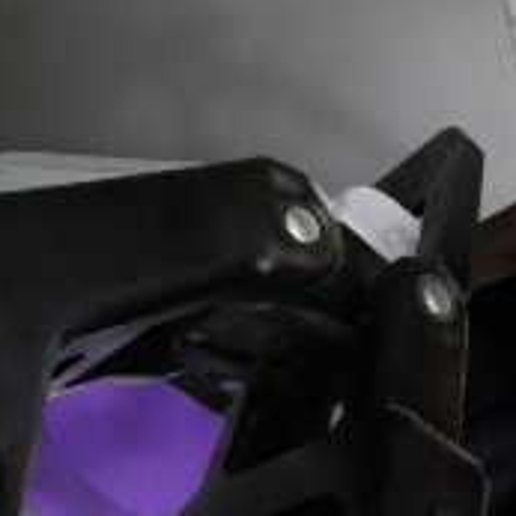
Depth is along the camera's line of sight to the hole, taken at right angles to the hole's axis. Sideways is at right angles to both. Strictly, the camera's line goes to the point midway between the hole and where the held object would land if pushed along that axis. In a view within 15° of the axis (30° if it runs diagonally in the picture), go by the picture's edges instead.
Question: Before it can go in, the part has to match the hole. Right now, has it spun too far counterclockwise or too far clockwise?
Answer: clockwise
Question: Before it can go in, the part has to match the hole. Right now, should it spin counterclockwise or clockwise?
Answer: counterclockwise
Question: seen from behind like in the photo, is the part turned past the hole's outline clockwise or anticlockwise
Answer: clockwise
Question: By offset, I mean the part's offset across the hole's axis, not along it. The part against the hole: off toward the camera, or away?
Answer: away
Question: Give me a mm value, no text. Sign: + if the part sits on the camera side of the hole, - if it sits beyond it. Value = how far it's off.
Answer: -4.1
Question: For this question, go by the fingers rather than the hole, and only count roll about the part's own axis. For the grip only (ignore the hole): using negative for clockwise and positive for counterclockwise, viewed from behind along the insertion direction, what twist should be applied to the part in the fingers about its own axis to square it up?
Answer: 7.6°
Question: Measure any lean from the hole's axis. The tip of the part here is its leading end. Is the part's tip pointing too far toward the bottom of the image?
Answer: No
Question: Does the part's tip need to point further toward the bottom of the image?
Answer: Yes
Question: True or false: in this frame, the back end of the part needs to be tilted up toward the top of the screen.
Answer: True
